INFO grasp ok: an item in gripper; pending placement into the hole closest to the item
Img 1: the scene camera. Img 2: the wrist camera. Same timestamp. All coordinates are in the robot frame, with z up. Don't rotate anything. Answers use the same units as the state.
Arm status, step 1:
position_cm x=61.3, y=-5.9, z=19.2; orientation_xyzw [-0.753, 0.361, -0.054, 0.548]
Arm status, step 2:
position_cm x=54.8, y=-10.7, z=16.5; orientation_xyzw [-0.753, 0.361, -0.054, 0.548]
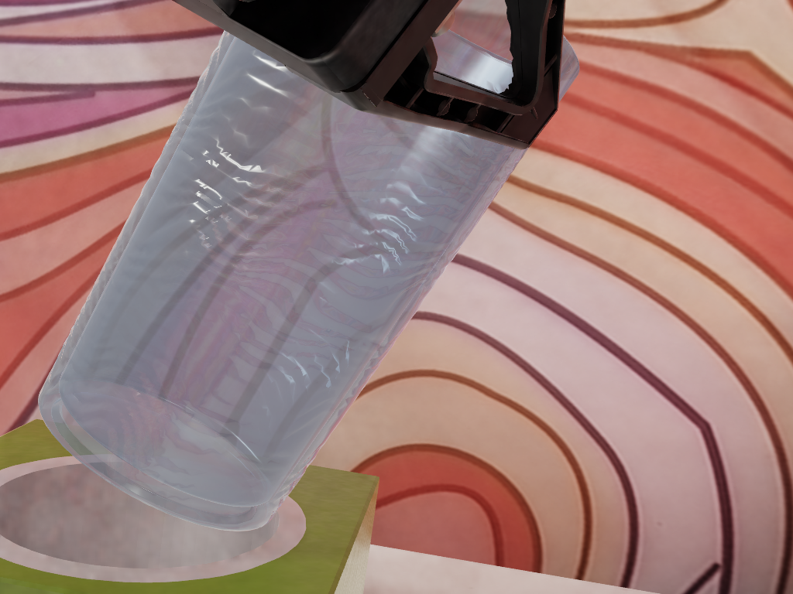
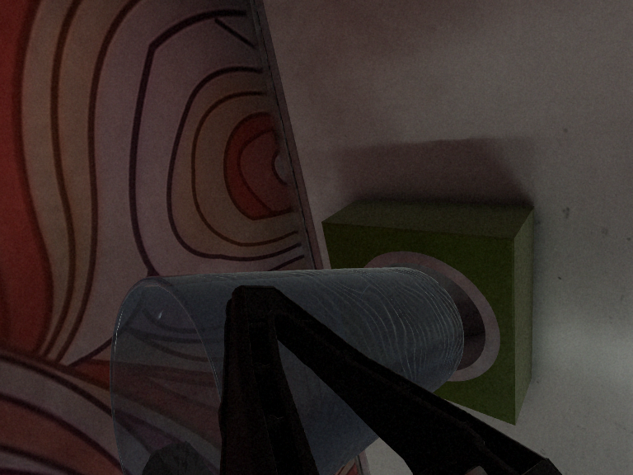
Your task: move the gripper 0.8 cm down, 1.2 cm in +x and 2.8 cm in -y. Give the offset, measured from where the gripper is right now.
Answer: x=1.2, y=-2.8, z=-0.8
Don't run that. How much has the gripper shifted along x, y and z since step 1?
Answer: x=-6.5, y=-4.8, z=-2.7
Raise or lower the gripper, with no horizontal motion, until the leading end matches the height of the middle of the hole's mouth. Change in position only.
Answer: x=0.0, y=0.0, z=-1.4
